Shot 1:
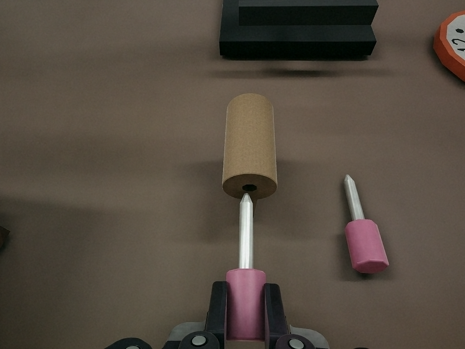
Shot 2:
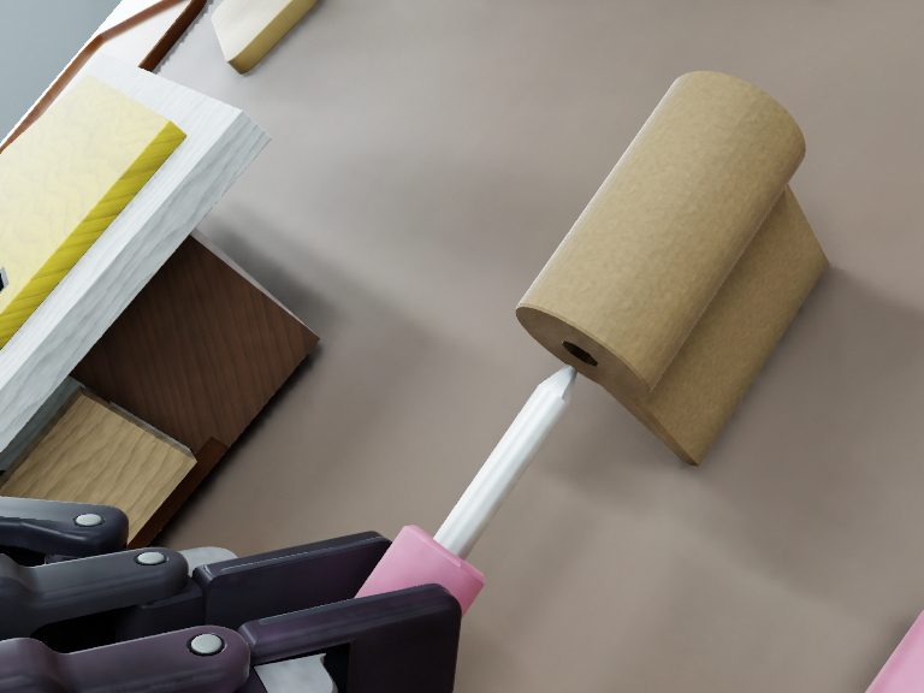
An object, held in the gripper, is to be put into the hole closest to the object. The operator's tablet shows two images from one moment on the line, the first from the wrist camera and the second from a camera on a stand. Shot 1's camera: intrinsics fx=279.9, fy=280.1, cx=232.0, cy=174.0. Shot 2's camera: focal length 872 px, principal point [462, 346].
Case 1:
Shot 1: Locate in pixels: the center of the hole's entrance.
[249, 187]
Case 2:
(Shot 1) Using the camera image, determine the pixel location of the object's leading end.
[246, 193]
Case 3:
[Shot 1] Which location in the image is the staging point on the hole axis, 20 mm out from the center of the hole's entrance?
[249, 222]
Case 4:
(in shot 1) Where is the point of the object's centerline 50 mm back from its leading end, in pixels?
[245, 290]
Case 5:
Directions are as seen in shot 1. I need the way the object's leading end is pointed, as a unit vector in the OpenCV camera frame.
[0.03, -0.85, 0.53]
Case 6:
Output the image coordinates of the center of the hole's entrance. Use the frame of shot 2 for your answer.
[579, 353]
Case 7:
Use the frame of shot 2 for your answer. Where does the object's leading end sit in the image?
[573, 367]
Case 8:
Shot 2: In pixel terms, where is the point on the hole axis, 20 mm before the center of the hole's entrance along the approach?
[521, 439]
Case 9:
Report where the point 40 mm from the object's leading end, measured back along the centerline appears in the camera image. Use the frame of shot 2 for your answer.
[455, 539]
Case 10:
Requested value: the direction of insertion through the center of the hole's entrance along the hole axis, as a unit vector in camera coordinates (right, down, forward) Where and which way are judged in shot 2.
[0.57, -0.81, 0.16]
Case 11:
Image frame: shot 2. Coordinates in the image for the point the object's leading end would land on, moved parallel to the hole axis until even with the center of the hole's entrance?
[579, 357]
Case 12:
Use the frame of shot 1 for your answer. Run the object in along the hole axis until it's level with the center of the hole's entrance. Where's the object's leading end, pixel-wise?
[246, 189]
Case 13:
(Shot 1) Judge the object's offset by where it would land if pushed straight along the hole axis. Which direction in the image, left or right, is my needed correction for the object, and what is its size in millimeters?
Right, 2 mm
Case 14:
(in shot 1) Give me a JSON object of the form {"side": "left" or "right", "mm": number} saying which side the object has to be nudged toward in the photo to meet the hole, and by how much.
{"side": "right", "mm": 2}
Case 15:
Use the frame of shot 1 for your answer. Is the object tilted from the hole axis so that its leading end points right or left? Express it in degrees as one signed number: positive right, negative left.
0
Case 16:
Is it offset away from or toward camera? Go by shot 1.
Away
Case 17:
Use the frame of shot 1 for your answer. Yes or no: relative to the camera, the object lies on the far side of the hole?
Yes
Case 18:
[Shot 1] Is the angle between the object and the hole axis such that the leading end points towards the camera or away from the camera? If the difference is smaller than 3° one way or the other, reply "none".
none
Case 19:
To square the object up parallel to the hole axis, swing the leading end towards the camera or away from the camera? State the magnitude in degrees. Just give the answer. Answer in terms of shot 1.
Towards, 1°
